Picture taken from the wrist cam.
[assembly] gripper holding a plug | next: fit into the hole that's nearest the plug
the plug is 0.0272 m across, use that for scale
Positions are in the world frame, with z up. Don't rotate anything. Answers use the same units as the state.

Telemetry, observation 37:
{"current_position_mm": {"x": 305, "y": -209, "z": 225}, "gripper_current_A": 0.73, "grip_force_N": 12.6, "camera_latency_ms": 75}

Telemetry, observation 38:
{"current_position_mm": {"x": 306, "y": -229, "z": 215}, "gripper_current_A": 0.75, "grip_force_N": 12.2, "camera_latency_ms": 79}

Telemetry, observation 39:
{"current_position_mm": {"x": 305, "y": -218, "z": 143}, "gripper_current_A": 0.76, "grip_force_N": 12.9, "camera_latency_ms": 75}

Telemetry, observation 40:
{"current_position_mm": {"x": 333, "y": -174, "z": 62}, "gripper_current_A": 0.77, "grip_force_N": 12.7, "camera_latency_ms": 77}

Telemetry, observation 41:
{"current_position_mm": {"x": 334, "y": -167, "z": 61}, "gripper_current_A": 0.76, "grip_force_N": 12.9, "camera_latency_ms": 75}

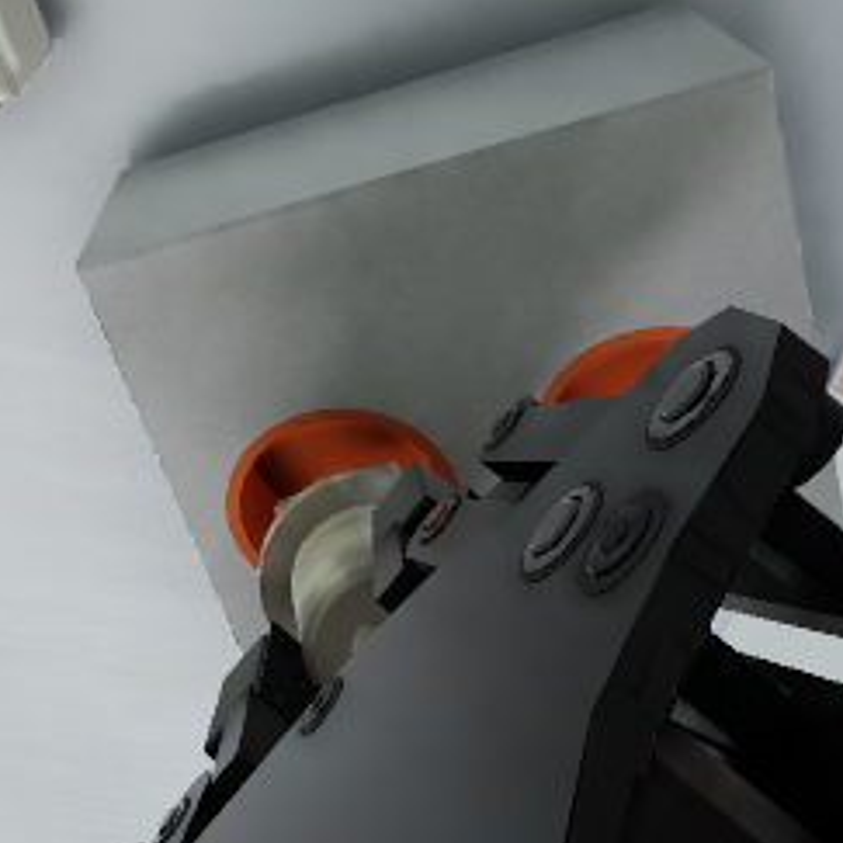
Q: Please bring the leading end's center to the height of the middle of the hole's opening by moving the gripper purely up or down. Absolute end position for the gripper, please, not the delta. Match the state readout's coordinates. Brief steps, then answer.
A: Now at {"x": 334, "y": -167, "z": 61}
Move by {"x": 0, "y": 0, "z": -6}
x: 334 + 0 = 334
y: -167 + 0 = -167
z: 61 - 6 = 55
Final answer: {"x": 334, "y": -167, "z": 55}
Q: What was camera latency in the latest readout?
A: 75 ms
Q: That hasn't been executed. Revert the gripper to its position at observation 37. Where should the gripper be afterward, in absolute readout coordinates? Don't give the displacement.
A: {"x": 305, "y": -209, "z": 225}
